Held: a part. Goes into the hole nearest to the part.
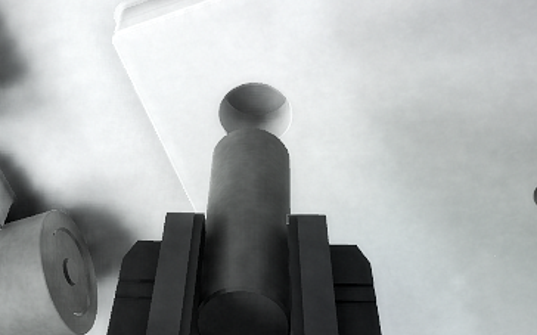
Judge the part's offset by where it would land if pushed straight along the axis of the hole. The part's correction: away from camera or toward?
Away from the camera.
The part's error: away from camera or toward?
Toward the camera.
